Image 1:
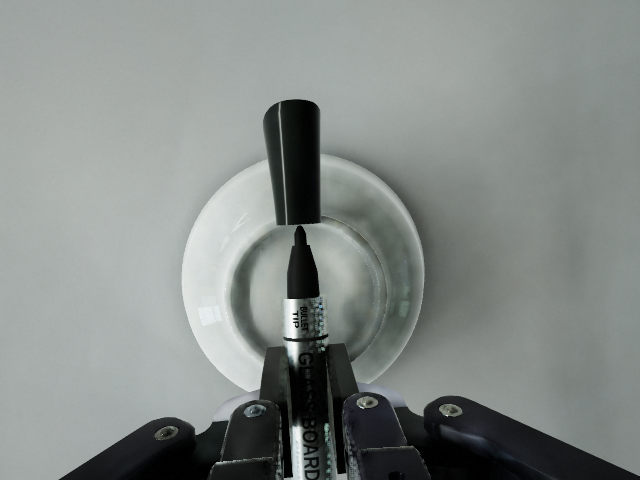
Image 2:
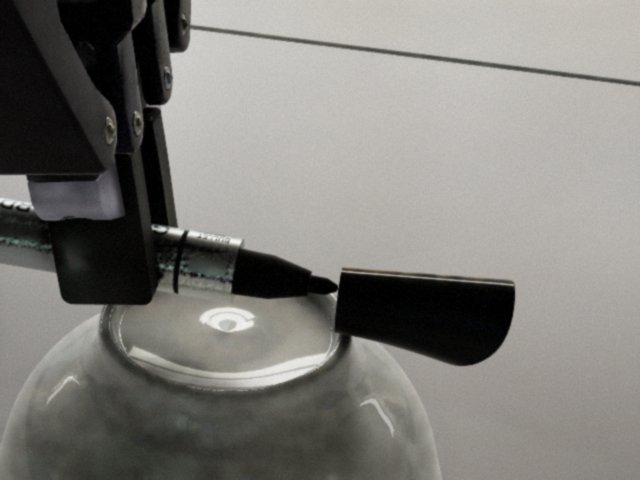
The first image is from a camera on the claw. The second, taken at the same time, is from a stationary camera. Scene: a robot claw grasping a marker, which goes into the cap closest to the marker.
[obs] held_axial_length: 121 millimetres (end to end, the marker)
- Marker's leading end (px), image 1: (299,225)
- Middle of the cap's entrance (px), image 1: (298,224)
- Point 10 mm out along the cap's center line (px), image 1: (300,253)
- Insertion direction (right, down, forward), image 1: [-0.05, -1.00, -0.03]
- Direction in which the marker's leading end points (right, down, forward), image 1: [-0.06, -1.00, 0.03]
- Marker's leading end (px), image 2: (338,288)
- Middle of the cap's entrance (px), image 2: (338,299)
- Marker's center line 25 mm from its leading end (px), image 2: (232,270)
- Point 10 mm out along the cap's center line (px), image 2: (296,294)
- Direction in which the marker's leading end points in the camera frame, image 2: [0.99, 0.17, -0.04]
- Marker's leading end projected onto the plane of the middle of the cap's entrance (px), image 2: (339,288)
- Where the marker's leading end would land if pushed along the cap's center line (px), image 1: (299,224)
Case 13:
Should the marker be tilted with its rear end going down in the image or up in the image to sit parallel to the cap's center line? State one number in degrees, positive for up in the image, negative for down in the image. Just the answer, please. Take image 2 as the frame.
-3
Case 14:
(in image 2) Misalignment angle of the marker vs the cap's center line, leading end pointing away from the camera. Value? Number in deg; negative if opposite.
2
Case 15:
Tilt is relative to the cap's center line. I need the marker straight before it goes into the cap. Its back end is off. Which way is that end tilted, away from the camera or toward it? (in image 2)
Toward the camera.
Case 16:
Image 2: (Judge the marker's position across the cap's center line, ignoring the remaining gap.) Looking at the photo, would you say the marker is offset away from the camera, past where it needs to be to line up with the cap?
No
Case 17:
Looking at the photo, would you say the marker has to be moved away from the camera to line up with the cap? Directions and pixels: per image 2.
Yes
